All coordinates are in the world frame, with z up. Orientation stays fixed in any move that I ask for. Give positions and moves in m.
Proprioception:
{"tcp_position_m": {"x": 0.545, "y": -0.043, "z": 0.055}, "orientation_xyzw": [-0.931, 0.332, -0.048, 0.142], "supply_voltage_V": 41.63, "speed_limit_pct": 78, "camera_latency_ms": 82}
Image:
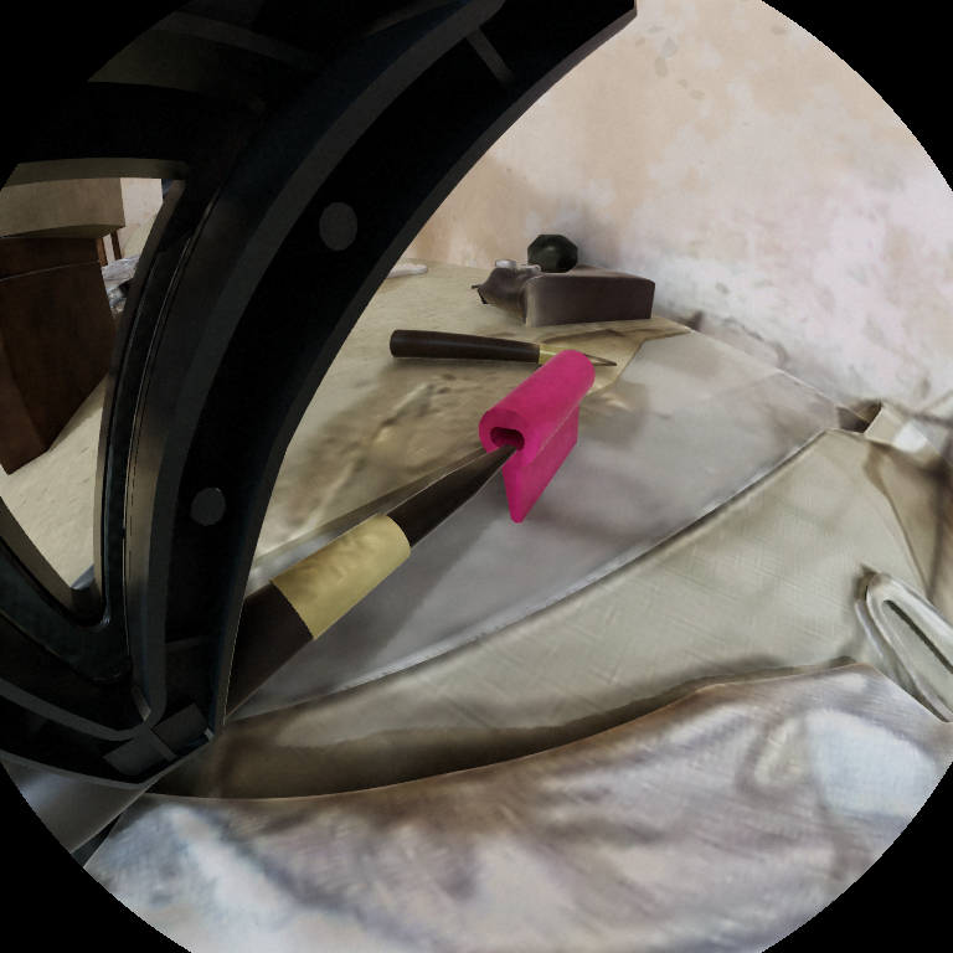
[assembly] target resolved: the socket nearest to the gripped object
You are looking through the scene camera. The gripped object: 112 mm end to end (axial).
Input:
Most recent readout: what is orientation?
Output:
[-0.931, 0.332, -0.048, 0.142]
